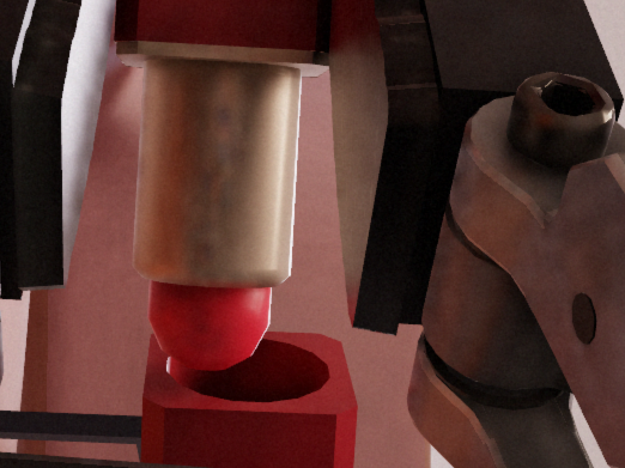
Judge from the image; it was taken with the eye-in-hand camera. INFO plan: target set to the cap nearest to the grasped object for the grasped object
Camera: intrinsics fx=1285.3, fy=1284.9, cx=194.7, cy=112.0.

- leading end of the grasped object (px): [205, 366]
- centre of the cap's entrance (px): [247, 367]
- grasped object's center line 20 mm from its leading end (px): [217, 162]
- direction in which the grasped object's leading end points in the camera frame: [-0.06, 1.00, -0.03]
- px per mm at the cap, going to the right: 9.8
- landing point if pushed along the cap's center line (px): [205, 385]
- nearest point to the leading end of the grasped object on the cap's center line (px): [248, 349]

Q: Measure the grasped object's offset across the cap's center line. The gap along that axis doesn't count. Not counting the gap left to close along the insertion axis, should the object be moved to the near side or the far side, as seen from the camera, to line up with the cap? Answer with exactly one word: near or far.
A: far

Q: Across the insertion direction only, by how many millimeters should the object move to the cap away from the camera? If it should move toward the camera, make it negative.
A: +5 mm

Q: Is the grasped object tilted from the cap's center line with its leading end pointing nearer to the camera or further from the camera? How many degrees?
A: 13.5° nearer

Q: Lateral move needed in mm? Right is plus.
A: 4 mm

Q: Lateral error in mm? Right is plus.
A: -4 mm
